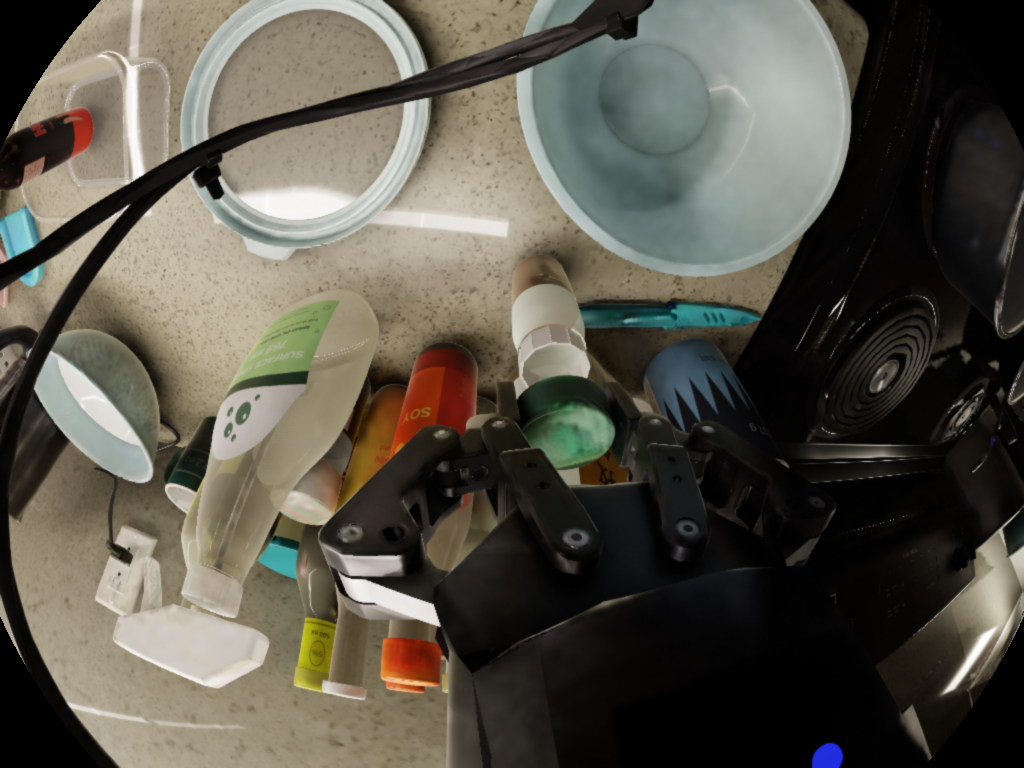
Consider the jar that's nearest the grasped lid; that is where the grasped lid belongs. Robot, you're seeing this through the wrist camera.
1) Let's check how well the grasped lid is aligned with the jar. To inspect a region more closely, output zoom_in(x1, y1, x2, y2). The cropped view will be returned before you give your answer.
zoom_in(470, 300, 670, 500)
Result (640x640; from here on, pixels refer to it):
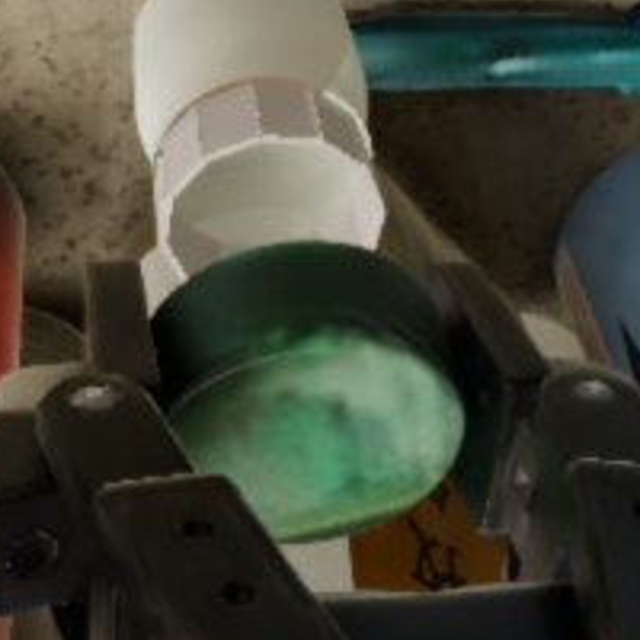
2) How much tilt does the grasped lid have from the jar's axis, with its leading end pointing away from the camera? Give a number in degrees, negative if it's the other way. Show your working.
Leading end at (289, 355)
10 mm back along its center line: (299, 411)
If it were straight, that would be at (298, 411)
The difference has a component of 0.8 px further from the camera
At about 5.05 px/mm, that's 0.8 / 5.05 = 0.2 mm
Its rear end leans asin(0.2 / 10) = 1° that way, so its leading end points nearer to the camera
=> -1
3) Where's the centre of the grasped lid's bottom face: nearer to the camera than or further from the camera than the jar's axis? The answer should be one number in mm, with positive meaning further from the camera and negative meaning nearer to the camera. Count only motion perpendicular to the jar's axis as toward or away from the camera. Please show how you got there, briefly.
Leading end at (289, 355), jar at (271, 227)
Gap along the axis ≈ 34.2 mm
Pushed straight on, it lands at (263, 194)
Its miss has a component of 33.9 px nearer to the camera
Scale that way ≈ 4.91 px/mm
Offset = 33.9 / 4.91 = 6.9 mm
=> -6.9
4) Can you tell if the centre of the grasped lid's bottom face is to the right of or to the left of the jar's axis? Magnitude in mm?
left, 0.4 mm
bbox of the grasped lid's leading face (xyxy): [136, 237, 440, 453]
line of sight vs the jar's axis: 41°
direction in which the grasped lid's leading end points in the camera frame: [-0.04, -0.68, 0.73]
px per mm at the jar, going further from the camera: 4.8
